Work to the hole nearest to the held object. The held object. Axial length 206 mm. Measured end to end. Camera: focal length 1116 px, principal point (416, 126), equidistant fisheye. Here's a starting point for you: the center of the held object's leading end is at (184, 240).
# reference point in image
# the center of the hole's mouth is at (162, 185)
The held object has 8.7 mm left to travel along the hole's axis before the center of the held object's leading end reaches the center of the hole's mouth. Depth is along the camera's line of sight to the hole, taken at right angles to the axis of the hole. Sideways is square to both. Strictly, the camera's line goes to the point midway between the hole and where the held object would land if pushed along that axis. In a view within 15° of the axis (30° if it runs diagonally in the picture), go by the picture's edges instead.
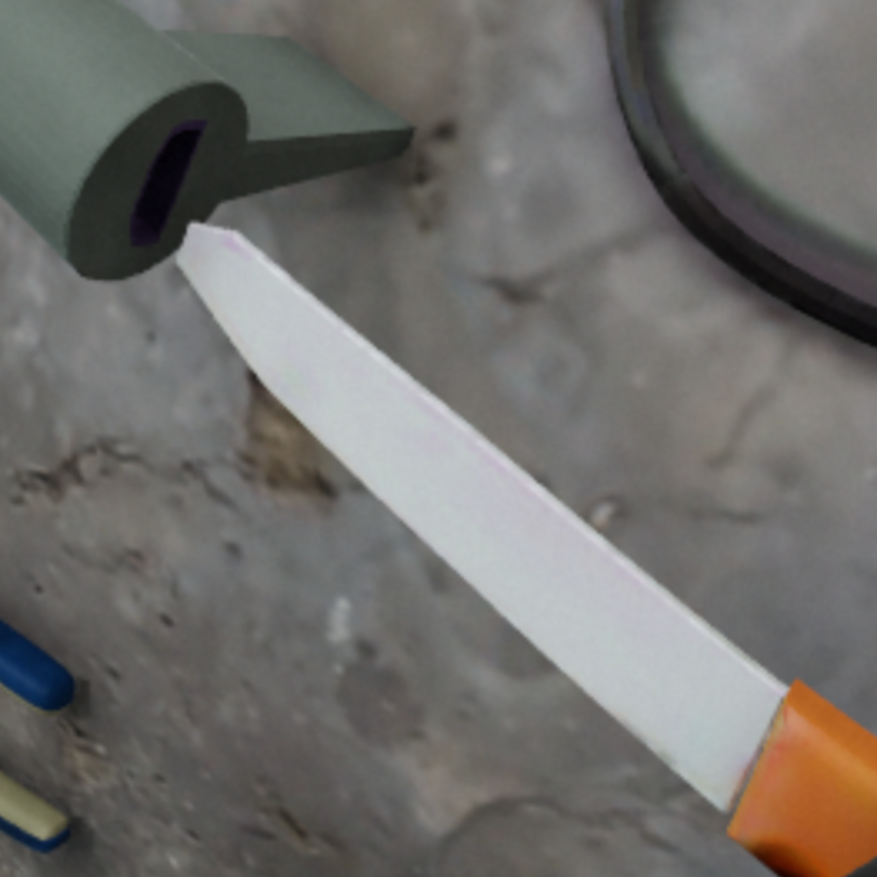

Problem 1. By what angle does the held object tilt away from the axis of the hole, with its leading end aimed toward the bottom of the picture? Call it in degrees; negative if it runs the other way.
-3

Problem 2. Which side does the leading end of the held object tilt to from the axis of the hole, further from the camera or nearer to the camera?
further

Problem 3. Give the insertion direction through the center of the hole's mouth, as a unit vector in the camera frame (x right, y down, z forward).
[-0.75, -0.53, 0.38]

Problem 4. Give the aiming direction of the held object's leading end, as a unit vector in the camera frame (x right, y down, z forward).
[-0.70, -0.53, 0.48]

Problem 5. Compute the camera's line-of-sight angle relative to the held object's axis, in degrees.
56 degrees

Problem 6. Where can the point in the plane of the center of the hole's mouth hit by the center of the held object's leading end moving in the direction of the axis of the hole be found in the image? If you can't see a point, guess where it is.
(146, 206)

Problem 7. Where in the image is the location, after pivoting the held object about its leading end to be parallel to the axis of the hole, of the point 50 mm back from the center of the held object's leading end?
(451, 463)

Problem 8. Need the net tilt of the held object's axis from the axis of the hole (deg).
6 degrees
